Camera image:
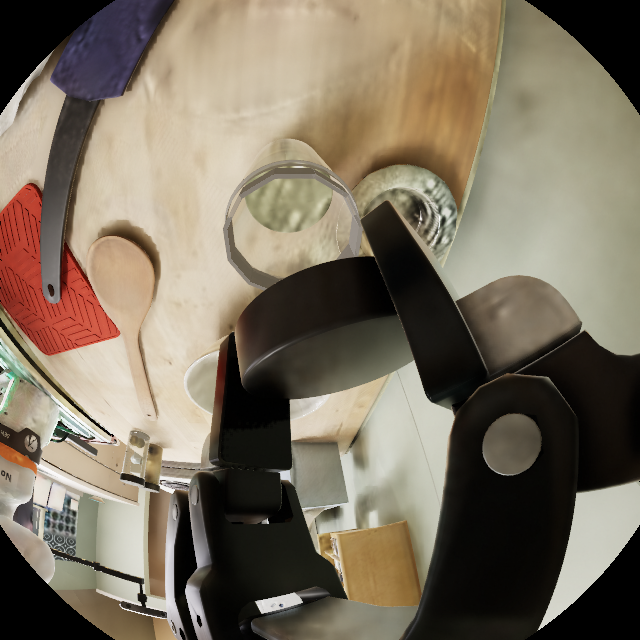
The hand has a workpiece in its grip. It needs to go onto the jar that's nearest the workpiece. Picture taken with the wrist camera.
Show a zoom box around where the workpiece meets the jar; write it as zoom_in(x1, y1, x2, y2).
zoom_in(130, 50, 490, 410)
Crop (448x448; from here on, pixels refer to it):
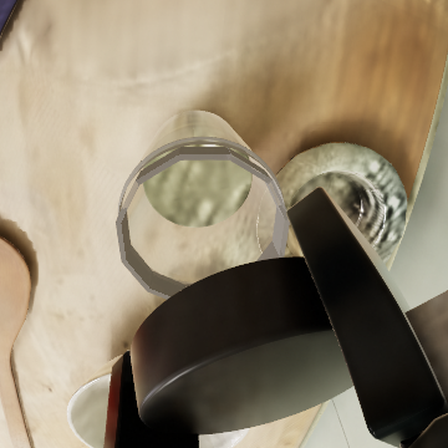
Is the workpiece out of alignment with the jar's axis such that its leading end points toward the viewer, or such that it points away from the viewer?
toward
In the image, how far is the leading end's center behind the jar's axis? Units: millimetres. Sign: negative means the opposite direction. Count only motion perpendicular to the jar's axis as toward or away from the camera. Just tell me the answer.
11.9
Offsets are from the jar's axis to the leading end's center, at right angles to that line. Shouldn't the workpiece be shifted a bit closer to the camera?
Yes
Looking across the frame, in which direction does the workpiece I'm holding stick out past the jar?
To the right.
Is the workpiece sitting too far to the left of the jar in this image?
No
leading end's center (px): (253, 340)
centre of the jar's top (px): (203, 238)
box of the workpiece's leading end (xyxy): [130, 255, 365, 389]
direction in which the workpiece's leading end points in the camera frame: [-0.25, -0.85, 0.46]
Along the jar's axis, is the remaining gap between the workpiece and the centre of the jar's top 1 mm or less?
no
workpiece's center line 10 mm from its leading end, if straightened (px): (263, 378)
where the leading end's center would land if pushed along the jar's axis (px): (235, 272)
